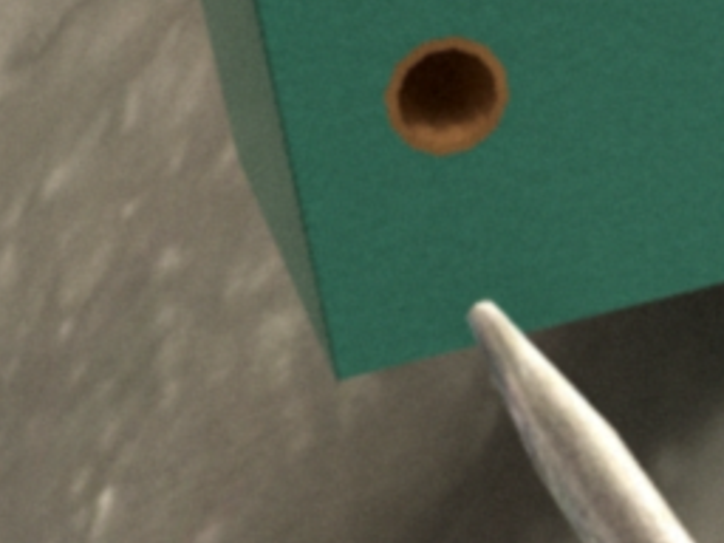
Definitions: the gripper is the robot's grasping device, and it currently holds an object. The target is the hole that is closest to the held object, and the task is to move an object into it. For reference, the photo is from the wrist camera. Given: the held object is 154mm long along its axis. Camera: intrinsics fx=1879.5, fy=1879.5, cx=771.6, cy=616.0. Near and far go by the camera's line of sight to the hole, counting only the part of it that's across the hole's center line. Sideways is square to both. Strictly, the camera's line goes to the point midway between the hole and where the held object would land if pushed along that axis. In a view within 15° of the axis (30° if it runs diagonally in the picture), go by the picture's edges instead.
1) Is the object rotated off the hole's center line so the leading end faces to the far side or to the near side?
Near side
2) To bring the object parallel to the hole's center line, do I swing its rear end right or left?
Left
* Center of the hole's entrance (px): [447, 97]
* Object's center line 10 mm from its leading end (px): [548, 410]
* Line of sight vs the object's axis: 43°
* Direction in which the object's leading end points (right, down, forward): [-0.49, -0.67, 0.56]
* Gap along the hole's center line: 0.0270 m
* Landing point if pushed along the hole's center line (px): [373, 120]
